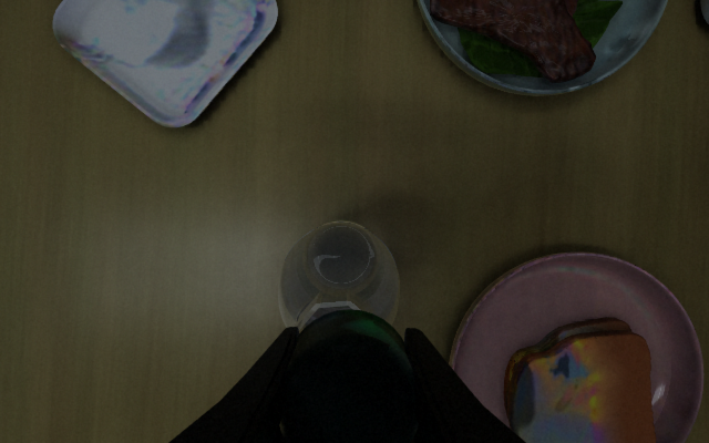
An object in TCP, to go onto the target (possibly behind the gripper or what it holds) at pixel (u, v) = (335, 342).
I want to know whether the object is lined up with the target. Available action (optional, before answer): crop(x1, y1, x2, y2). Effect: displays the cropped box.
crop(230, 213, 460, 443)
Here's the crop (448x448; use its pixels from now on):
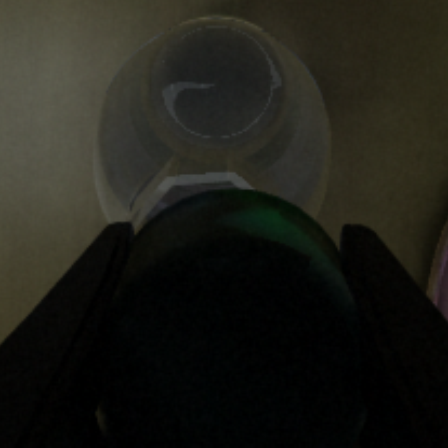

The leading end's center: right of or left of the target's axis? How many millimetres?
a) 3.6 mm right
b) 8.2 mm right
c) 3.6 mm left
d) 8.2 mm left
a

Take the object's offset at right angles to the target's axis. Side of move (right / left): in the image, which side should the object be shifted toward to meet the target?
Left

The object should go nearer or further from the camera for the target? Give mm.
Nearer, 3.5 mm.

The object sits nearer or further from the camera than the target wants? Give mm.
Further, 3.5 mm.

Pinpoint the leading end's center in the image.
(231, 309)

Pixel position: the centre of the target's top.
(206, 252)

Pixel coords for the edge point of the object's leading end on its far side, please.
(230, 430)

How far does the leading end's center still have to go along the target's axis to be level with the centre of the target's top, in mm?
11.2 mm

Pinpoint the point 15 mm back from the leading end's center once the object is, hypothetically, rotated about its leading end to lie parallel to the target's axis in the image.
(233, 368)

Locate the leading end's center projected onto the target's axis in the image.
(204, 282)

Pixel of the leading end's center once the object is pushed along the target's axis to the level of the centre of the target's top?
(230, 276)
